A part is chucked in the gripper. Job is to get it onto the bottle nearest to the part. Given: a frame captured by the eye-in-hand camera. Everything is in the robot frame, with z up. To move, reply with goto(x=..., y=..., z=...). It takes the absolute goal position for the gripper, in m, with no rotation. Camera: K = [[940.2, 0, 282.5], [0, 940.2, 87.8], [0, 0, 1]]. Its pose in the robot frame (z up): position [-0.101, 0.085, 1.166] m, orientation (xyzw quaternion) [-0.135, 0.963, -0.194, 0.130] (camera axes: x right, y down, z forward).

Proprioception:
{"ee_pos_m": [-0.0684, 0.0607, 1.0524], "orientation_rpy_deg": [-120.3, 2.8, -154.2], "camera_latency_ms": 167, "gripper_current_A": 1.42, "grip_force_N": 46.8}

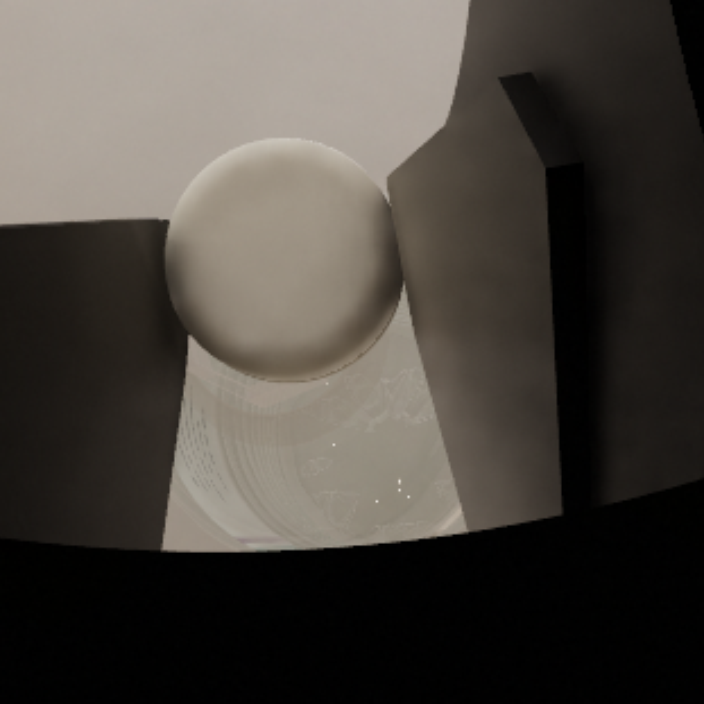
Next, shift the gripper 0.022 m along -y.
goto(x=-0.0684, y=0.0387, z=1.0524)
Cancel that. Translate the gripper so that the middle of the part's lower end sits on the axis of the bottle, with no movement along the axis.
goto(x=-0.0645, y=0.0663, z=1.0524)
